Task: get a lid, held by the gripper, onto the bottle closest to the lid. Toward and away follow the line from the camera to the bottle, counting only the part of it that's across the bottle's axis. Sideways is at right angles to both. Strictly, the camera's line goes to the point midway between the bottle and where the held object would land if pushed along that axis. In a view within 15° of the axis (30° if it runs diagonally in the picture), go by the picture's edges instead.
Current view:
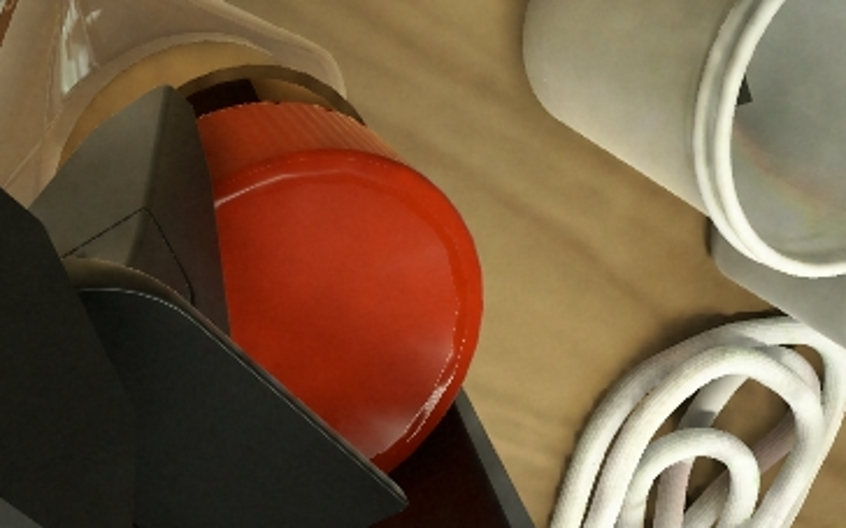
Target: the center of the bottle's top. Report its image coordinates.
x=244, y=225
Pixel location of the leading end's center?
x=247, y=288
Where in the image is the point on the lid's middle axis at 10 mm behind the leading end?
x=282, y=329
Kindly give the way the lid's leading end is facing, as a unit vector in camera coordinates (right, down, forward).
[-0.36, -0.44, 0.82]
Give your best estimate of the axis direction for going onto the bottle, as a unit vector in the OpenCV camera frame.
[-0.45, -0.36, 0.82]
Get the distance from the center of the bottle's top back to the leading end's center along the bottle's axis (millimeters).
3.6 mm
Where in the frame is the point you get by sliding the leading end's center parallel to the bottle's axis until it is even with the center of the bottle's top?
x=233, y=276
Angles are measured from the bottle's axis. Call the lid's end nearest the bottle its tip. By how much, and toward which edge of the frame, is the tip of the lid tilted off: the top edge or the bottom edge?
6.7° toward the top edge
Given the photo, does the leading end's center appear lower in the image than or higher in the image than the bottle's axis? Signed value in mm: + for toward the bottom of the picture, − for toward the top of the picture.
5.4
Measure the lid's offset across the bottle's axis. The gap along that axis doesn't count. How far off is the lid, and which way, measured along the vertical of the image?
5.4 mm toward the bottom
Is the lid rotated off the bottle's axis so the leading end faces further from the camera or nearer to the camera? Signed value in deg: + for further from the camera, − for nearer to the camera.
1.1
